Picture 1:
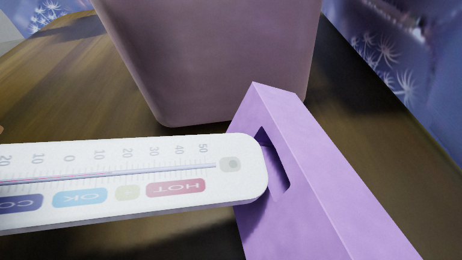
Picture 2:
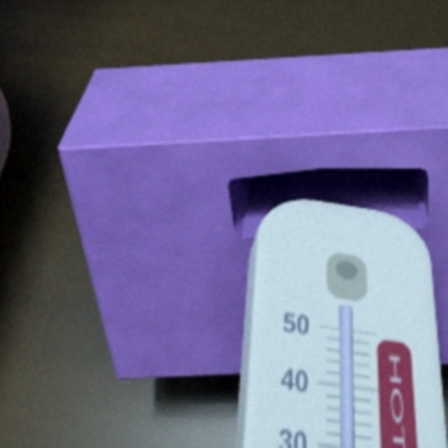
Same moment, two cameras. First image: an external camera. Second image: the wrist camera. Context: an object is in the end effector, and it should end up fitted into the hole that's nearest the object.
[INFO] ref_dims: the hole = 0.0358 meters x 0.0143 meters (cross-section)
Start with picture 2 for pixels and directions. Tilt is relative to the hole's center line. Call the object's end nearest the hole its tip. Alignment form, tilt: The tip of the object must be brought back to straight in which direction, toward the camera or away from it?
The tip must be brought back 16° away from the camera.
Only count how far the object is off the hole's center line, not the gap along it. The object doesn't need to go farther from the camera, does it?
No, it doesn't.
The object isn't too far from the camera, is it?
Yes, it is.
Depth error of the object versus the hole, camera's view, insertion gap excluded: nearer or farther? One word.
farther
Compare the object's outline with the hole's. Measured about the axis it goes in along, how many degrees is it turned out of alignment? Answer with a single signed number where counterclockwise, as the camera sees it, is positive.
-17 degrees
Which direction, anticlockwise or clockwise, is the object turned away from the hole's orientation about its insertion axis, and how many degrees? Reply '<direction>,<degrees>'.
clockwise,17
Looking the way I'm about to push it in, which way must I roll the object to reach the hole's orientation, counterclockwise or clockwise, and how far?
Counterclockwise, 17°.
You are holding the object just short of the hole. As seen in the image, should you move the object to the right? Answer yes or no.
No
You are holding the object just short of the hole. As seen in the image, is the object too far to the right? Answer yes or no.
Yes
